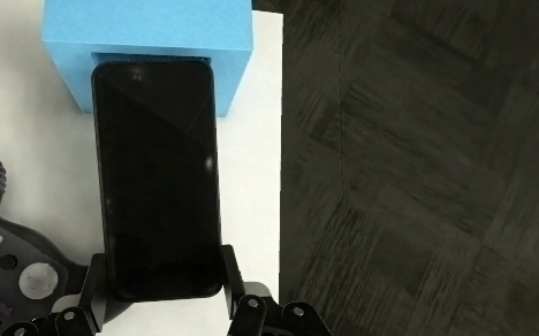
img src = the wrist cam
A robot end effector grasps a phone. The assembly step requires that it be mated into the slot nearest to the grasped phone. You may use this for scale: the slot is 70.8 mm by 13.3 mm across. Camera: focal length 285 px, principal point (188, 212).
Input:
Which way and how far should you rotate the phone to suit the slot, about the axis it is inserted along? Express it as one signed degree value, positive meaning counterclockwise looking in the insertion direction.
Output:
-2°
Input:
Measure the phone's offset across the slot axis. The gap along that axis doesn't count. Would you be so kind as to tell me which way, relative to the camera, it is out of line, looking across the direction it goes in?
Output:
Toward the camera
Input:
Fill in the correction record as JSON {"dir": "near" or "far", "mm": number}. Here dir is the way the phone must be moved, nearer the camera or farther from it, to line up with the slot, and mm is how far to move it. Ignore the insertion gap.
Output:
{"dir": "far", "mm": 12.0}
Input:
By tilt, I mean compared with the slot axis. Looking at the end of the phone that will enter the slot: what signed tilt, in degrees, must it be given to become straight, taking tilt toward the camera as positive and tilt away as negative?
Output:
-13°
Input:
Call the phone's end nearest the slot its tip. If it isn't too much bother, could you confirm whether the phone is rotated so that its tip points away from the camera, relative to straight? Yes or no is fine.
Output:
No
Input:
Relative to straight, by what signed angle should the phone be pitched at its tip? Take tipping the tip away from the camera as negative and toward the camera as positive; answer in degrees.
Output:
-13°
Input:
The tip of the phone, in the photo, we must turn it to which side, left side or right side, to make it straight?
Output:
right
